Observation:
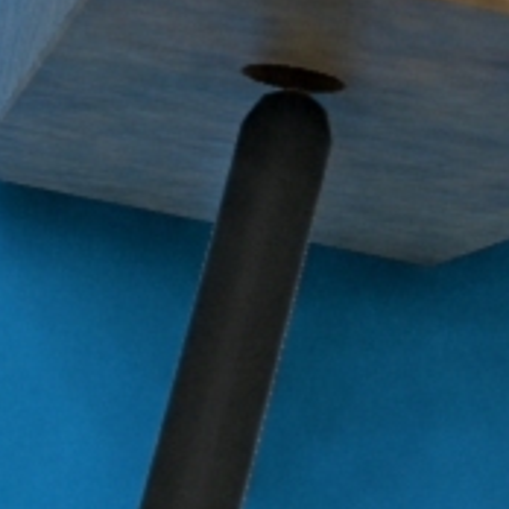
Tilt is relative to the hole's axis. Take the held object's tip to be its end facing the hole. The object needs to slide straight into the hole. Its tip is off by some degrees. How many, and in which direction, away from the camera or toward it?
10 degrees, away from the camera.

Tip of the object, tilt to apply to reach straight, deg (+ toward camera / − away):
10°

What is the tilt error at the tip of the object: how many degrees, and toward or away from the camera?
10° away from the camera

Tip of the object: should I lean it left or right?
Left.

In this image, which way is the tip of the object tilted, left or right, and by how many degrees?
Right, 5 degrees

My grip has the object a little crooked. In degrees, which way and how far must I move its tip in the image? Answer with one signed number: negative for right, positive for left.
5°

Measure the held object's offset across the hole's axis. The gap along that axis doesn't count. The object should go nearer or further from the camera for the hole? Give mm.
Nearer, 2.2 mm.

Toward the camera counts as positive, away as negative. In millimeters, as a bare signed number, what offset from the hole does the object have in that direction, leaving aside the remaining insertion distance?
-2.2

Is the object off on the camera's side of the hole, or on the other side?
the other side
